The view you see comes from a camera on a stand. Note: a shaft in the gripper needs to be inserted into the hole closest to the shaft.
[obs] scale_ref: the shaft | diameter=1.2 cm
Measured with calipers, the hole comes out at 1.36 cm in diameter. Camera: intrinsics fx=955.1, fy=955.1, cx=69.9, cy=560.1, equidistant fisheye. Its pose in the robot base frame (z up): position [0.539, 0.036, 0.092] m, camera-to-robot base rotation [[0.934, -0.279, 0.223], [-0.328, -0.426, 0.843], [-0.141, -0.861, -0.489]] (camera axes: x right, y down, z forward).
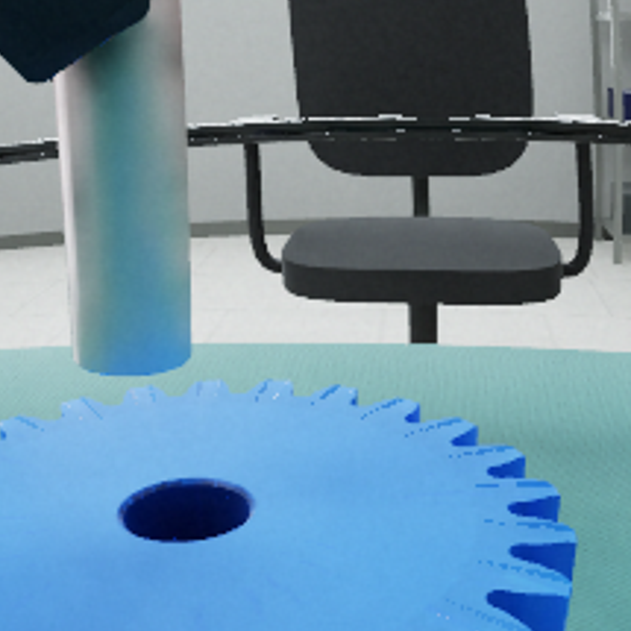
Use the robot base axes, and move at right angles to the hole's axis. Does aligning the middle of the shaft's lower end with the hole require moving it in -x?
No
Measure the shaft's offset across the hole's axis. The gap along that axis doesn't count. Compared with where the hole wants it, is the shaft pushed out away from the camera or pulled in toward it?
Pushed out
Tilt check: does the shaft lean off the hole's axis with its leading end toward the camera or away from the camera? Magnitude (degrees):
1 degree away
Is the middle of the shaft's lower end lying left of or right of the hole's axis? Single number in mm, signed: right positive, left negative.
-3.8
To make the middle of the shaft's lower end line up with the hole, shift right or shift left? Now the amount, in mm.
3.8 mm right
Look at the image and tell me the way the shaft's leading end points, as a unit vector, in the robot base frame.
[-0.07, 0.04, -1.00]
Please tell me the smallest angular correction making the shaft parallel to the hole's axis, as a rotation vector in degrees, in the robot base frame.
[-2, -4, 0]
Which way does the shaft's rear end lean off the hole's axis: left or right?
Right
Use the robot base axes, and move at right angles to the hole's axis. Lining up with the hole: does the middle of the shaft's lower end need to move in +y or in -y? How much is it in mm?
3.3 mm -y
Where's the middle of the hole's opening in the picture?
(186, 508)
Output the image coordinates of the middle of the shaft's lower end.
(132, 358)
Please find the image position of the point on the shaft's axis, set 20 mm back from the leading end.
(123, 160)
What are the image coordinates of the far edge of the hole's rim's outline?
(182, 480)
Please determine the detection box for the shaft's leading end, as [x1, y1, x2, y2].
[72, 340, 192, 378]
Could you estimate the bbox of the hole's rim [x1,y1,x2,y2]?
[122, 480, 250, 539]
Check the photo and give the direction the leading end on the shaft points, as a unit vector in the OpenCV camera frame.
[0.06, 0.86, 0.51]
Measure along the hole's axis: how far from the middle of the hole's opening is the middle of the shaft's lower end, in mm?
16.4 mm
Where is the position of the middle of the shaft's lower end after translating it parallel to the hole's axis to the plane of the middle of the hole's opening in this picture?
(149, 503)
